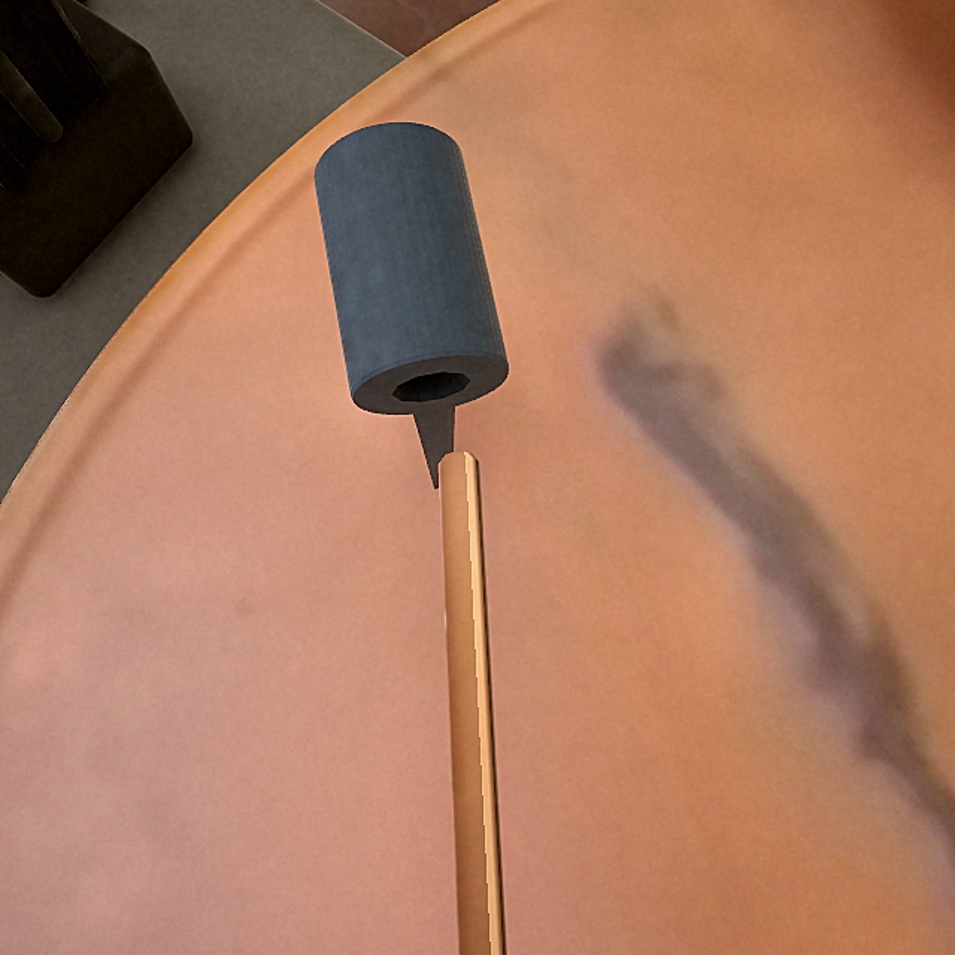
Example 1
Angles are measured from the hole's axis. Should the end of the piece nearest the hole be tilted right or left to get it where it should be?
left

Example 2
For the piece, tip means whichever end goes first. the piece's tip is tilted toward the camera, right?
no

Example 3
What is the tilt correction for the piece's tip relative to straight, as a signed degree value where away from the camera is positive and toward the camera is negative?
-7°

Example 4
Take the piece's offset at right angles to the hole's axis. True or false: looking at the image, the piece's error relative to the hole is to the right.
True

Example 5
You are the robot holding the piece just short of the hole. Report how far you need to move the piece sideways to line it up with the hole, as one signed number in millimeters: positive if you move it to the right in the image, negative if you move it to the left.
-1.8 mm

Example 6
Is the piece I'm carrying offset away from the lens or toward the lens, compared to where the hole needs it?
It's offset away from the lens.

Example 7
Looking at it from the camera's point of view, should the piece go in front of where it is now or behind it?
front

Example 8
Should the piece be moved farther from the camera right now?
No
